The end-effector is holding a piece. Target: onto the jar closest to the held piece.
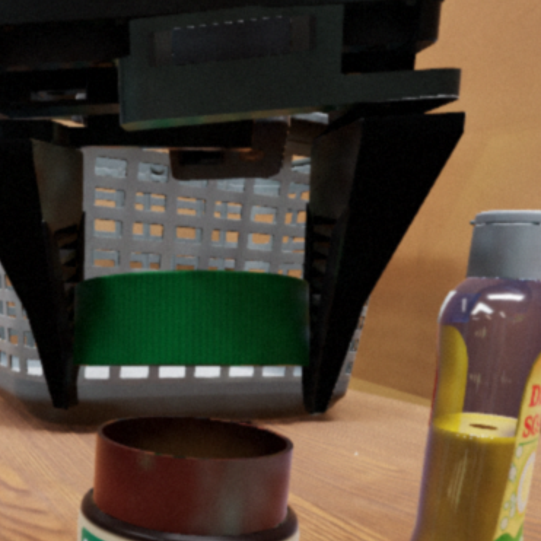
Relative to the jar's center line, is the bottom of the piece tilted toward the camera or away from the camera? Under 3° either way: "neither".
toward

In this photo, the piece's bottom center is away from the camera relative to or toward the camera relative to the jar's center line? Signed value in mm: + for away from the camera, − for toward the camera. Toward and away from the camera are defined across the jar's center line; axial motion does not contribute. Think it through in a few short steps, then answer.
Bottom at (189, 365), jar at (193, 435)
Gap along the axis ≈ 21.3 mm
Pushed straight on, it lands at (184, 436)
Its miss has a component of 2.4 px toward the camera
Scale that way ≈ 0.72 px/mm
Offset = 2.4 / 0.72 = 3.3 mm
Final answer: -3.3

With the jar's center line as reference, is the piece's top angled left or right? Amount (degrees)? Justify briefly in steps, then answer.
Bottom at (189, 365)
20 mm back along its center line: (189, 296)
If it were straight, that would be at (194, 296)
The difference has a component of 4.4 px left
At about 3.48 px/mm, that's 4.4 / 3.48 = 1.3 mm
Its top leans asin(1.3 / 20) = 4° that way, so its bottom points right
Final answer: left, 4°
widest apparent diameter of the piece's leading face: 236 px
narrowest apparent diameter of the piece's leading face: 4 px
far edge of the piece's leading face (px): (190, 366)
